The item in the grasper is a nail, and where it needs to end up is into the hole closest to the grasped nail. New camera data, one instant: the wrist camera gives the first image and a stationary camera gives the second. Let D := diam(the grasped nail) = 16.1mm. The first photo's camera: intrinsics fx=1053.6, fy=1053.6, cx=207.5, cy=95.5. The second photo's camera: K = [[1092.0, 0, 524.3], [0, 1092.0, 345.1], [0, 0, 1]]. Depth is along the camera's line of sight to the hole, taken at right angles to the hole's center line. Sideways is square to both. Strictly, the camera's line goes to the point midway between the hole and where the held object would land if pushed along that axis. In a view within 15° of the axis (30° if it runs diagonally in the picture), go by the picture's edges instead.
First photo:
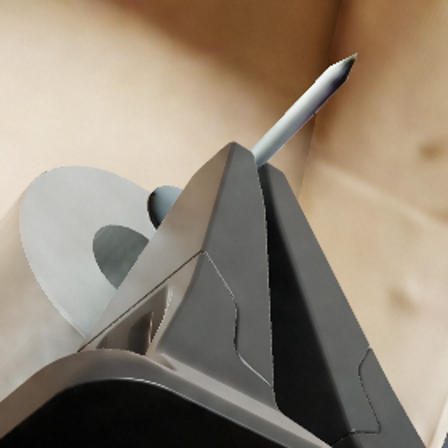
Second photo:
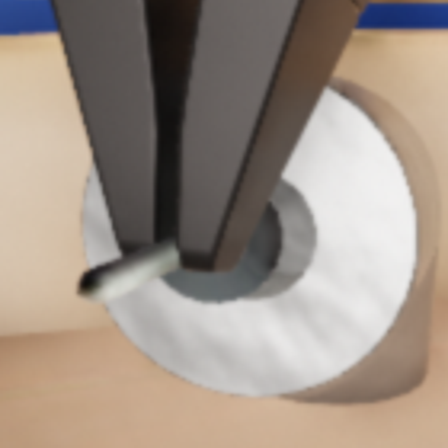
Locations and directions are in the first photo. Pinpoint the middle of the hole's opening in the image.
(136,265)
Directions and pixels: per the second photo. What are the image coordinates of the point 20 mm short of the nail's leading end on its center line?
(163,258)
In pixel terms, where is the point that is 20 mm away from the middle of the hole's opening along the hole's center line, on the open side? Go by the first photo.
(211,187)
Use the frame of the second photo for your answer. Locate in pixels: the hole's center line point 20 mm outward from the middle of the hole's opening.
(207,254)
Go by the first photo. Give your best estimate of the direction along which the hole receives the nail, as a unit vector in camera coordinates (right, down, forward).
[-0.61, 0.68, 0.41]
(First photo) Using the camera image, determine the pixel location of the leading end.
(184,231)
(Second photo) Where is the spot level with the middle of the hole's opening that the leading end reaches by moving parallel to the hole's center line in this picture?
(239,225)
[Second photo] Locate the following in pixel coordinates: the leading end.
(216,235)
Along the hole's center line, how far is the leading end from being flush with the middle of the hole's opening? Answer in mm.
11.1 mm
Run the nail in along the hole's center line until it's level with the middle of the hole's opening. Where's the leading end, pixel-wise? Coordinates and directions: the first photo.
(143,273)
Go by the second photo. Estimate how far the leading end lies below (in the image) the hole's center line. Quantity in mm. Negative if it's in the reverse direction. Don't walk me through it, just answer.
-1.2
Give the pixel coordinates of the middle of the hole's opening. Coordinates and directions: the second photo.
(250,235)
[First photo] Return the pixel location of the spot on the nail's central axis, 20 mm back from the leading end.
(263,147)
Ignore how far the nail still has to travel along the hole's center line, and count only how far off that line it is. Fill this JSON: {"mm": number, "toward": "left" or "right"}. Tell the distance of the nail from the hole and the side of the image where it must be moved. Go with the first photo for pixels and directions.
{"mm": 1.7, "toward": "left"}
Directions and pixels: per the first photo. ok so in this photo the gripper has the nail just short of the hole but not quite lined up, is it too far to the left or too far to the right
too far to the right
